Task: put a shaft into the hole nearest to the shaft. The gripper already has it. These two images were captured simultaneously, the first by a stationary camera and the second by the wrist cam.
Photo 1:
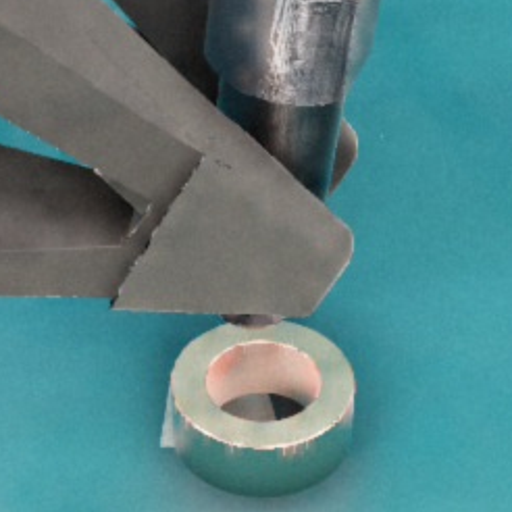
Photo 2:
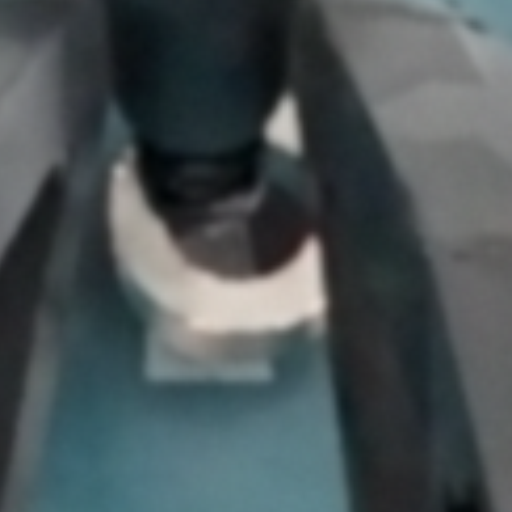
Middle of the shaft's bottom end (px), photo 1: (247, 305)
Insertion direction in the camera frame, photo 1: [-0.08, 0.67, 0.74]

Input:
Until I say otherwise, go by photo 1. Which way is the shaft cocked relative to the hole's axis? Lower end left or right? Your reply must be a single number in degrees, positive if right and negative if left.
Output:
-6

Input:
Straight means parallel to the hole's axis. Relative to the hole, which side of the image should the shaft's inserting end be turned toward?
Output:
Right
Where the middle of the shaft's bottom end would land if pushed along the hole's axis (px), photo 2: (202, 228)

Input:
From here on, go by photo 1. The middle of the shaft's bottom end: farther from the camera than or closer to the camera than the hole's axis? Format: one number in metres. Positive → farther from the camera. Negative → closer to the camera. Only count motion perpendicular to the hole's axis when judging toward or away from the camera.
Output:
0.0037
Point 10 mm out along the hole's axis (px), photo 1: (263, 326)
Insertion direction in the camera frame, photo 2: [-0.05, 0.48, 0.88]
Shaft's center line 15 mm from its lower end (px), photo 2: (201, 100)
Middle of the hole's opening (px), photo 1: (262, 380)
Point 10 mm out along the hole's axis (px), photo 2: (241, 165)

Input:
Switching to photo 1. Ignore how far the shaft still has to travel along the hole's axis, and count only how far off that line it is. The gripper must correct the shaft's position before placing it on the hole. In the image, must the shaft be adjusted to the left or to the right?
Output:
To the right

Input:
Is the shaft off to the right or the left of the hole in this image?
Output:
The left
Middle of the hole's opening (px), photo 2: (240, 206)
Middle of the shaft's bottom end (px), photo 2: (202, 186)
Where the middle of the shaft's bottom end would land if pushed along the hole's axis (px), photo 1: (247, 361)
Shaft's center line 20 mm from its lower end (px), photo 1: (265, 188)
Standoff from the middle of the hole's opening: 0.0104 m
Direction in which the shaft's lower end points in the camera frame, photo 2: [-0.05, 0.57, 0.82]

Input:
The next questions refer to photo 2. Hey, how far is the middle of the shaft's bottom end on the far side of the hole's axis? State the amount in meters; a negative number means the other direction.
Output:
-0.0022

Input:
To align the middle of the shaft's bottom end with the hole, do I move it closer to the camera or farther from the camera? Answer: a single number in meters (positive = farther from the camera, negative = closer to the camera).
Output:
0.0022
